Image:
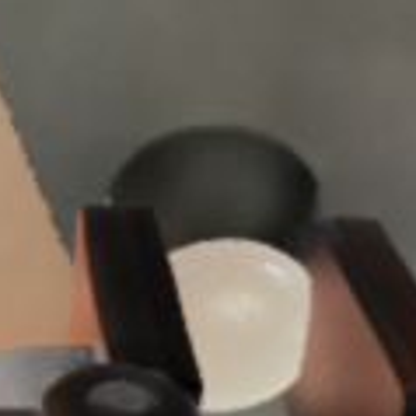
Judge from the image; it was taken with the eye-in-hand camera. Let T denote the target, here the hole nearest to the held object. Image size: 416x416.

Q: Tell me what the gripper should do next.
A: Swing the held object's back end 6° left and 5° closer to the camera, pivoting on its leading end. Move the held object 1.7 mm closer to the camera. Then push it straight in.
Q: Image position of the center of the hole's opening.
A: (212, 213)
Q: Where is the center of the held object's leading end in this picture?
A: (215, 297)
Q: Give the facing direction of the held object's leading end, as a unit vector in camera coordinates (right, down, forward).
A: [-0.01, -0.62, 0.79]
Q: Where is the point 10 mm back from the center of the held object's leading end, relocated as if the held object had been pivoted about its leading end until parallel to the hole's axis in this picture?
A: (218, 362)
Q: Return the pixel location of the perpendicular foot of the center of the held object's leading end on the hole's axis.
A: (215, 283)
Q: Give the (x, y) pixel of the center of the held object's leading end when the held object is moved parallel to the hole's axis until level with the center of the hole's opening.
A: (213, 226)
